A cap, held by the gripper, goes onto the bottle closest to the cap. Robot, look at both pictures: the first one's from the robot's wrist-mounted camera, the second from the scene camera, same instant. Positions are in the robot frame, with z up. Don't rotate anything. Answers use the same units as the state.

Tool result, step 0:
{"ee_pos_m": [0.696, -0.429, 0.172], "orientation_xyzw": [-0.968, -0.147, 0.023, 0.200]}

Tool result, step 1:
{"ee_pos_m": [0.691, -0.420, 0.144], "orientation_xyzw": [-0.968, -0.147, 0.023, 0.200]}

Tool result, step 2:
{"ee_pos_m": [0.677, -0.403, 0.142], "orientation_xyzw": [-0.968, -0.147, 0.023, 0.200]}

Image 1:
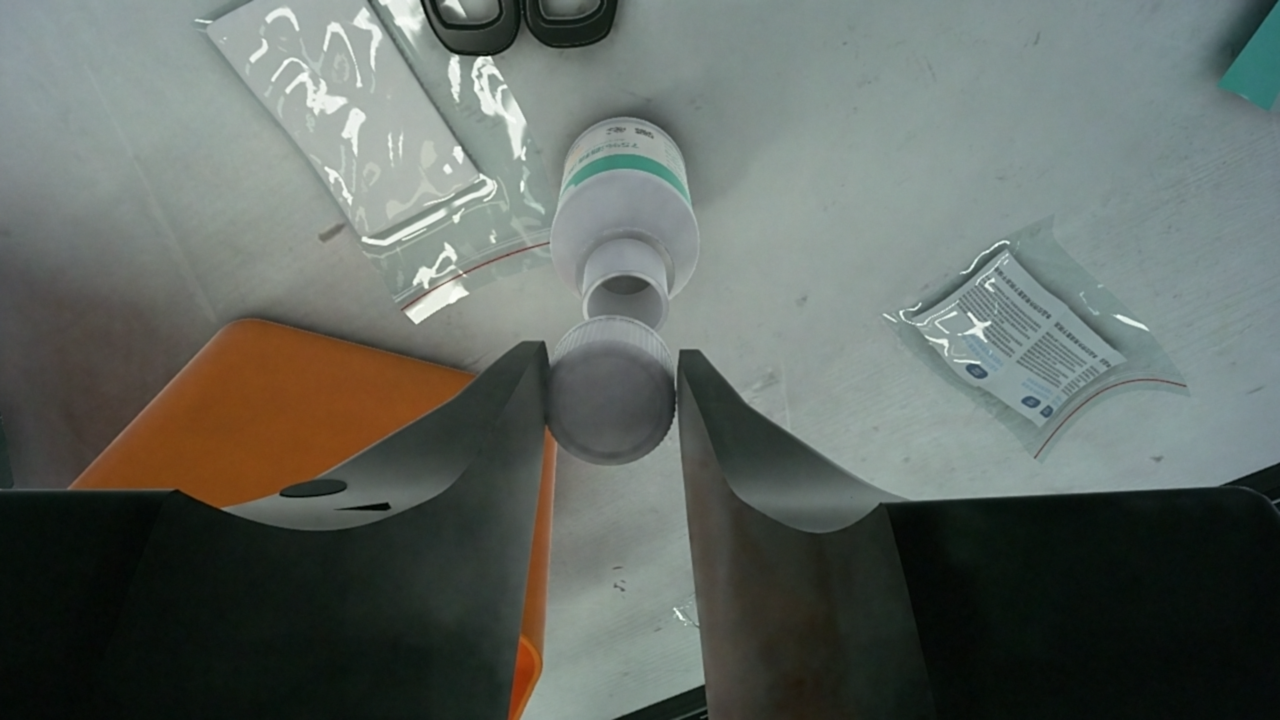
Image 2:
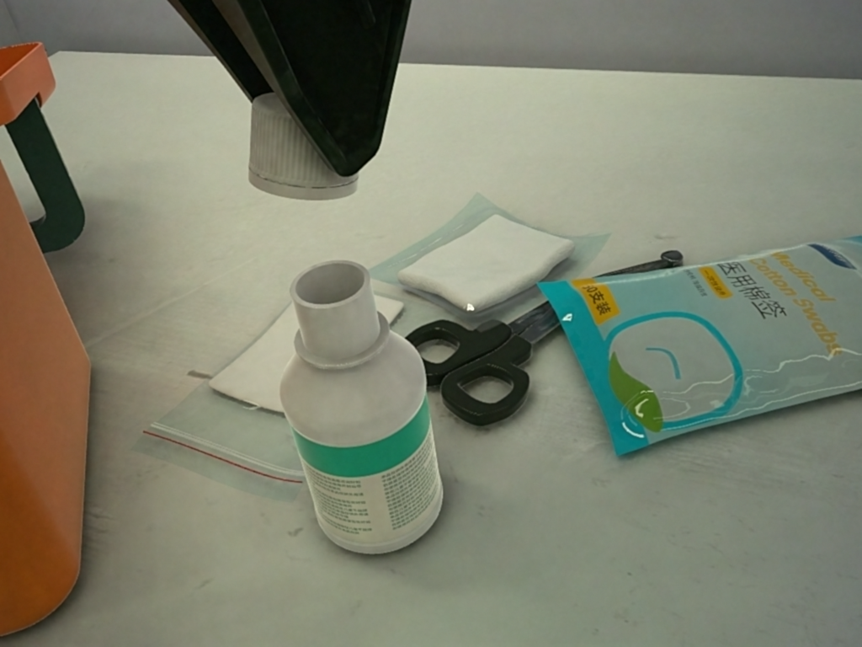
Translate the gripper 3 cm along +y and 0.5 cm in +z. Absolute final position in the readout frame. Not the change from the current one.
[0.677, -0.373, 0.147]

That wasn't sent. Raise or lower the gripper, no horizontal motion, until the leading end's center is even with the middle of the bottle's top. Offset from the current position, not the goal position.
[0.000, 0.000, -0.030]

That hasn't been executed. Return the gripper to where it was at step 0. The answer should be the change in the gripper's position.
[0.019, -0.026, 0.030]

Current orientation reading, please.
[-0.968, -0.147, 0.023, 0.200]
